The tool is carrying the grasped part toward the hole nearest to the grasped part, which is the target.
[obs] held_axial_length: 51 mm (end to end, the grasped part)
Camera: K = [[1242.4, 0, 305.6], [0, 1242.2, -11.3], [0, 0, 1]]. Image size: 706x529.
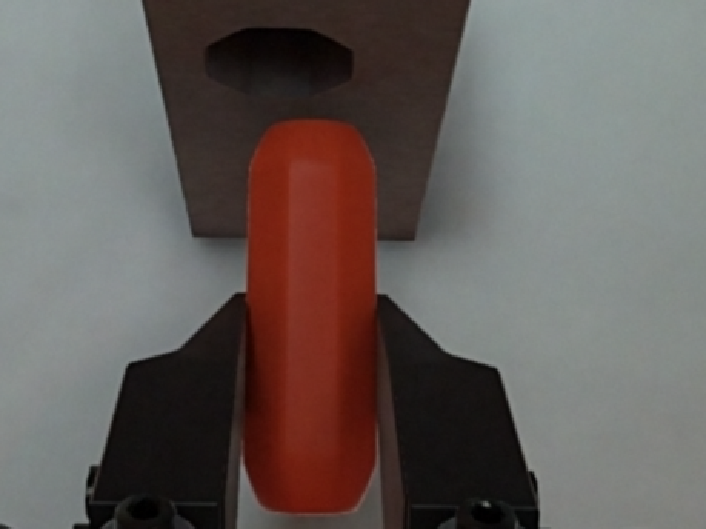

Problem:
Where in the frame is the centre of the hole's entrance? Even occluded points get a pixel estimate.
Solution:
(279, 64)

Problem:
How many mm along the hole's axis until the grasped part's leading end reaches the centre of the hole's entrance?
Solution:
7.1 mm

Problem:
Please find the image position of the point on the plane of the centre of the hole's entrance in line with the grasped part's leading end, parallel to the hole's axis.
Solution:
(313, 83)

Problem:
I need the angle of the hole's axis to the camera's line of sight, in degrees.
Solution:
63°

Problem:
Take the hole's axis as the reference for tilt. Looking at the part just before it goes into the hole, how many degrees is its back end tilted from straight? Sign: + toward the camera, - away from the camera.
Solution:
-12°

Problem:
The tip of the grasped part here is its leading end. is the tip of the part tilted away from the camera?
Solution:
no

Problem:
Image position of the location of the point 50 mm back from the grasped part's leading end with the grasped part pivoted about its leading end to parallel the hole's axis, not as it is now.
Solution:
(306, 500)

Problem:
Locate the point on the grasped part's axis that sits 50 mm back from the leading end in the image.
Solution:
(308, 504)

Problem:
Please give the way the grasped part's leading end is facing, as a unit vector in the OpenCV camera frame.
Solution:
[0.01, -0.95, 0.32]

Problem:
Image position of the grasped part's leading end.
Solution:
(312, 127)

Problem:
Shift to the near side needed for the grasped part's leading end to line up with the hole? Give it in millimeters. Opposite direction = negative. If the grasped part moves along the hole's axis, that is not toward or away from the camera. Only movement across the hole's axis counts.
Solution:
+5.9

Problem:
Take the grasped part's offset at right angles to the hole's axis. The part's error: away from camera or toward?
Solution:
Away from the camera.

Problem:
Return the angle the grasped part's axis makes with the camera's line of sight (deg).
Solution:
78°

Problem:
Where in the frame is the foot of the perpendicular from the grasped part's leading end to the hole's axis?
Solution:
(277, 109)
